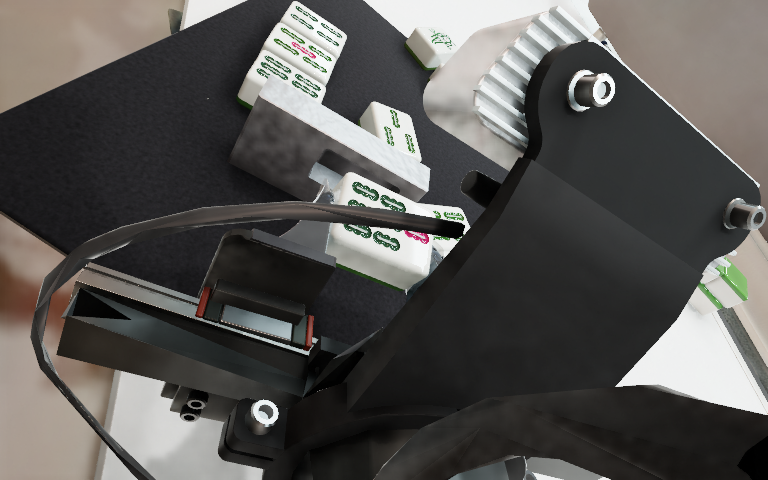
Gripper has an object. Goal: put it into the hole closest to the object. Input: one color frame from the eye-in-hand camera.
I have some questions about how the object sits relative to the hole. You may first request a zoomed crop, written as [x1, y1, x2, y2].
[250, 20, 550, 320]
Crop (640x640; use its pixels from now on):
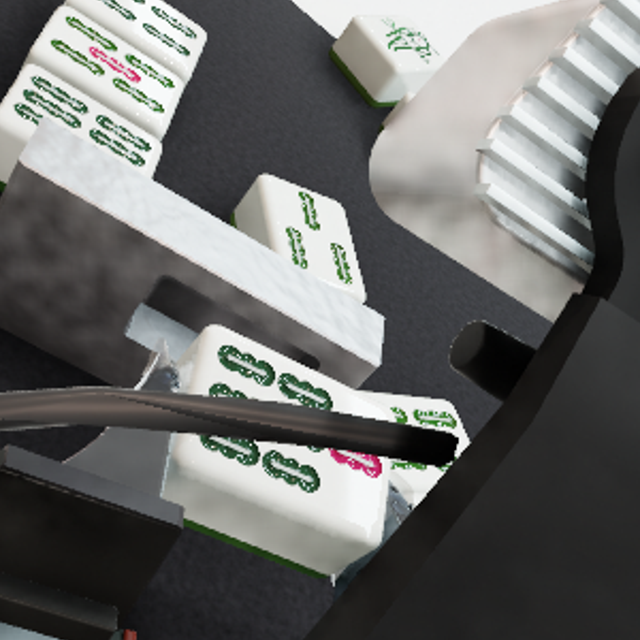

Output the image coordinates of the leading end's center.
(282,388)

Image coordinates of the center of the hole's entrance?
(222,347)

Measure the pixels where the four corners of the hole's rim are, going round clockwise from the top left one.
(161,271), (324,362), (275,415), (120,333)

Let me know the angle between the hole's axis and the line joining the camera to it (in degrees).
42 degrees

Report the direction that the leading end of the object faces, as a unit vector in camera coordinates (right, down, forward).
[0.15, -0.84, 0.52]

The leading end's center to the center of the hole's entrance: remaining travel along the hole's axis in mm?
37 mm

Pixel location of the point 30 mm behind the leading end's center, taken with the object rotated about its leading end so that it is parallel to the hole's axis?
(262,497)

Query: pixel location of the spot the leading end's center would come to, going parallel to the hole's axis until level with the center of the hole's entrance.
(303,279)

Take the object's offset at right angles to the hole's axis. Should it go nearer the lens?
No

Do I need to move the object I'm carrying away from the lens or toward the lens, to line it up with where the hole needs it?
I need to move it away from the lens.

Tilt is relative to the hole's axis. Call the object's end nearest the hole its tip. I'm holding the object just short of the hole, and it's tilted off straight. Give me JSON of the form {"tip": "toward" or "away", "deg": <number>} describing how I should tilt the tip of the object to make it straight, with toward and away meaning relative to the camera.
{"tip": "away", "deg": 11}

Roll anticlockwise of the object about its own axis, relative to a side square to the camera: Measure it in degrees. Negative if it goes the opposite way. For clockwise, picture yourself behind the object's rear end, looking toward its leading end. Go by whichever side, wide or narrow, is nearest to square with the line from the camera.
-23

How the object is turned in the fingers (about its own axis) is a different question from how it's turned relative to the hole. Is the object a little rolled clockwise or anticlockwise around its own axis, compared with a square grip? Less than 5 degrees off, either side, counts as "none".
none

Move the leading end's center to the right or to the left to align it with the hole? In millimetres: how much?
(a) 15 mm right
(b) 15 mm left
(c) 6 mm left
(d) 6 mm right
b

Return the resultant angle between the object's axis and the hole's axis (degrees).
11 degrees
